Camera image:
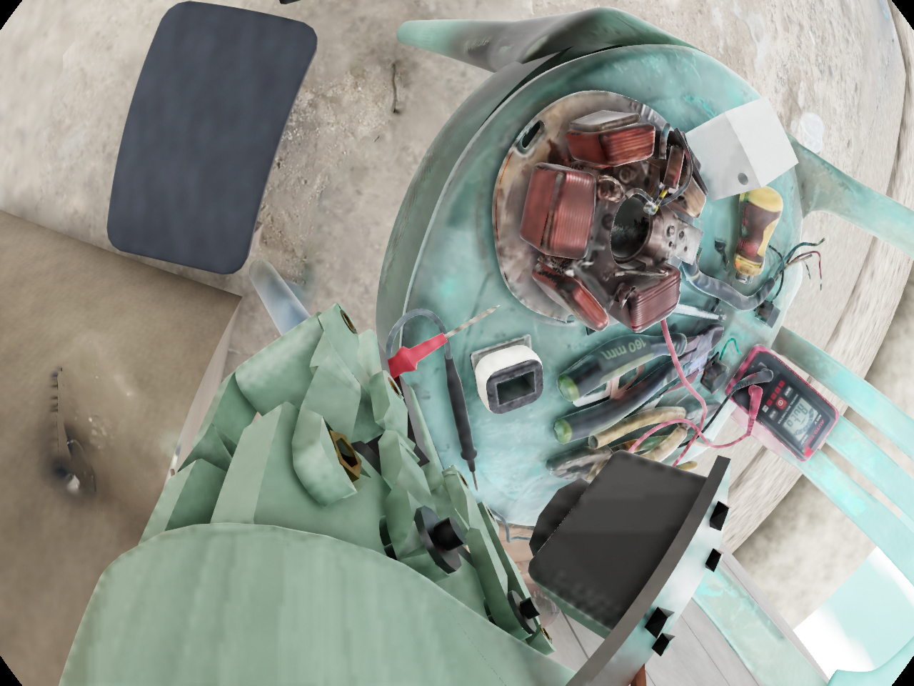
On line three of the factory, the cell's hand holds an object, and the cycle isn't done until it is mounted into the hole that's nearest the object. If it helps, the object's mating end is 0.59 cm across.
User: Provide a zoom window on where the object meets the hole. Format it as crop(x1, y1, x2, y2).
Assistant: crop(360, 0, 880, 520)
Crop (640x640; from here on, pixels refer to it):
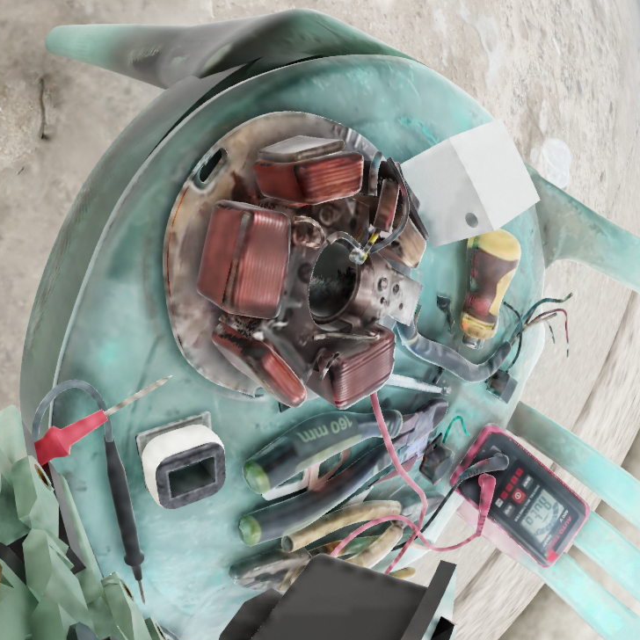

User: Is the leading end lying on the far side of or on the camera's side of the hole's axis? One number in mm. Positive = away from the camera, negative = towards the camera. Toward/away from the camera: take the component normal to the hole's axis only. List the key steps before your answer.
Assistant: Leading end at (173, 375), hole at (471, 220)
Gap along the axis ≈ 145.7 mm
Pushed straight in, it lands at (459, 208)
Its miss has a component of 4.9 px away from the camera
Scale that way ≈ 1.64 px/mm
Offset = 4.9 / 1.64 = 3.0 mm
Answer: 3.0

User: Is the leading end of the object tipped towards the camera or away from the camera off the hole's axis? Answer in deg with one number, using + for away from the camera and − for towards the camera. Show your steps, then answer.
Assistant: If it were straight, the object would be seen about 80° from end-on
It's seen about 82° from end-on
Its tail end leans 82 - 80 = 2° away from the camera, so its leading end points towards the camera
Answer: -2

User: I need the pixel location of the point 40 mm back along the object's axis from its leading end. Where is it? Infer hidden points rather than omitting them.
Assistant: (60, 441)

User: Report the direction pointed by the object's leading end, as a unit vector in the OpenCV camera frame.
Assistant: [0.86, -0.51, 0.00]

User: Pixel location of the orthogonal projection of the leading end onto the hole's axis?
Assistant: (185, 393)

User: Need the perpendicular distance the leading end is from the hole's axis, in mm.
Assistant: 7.4 mm
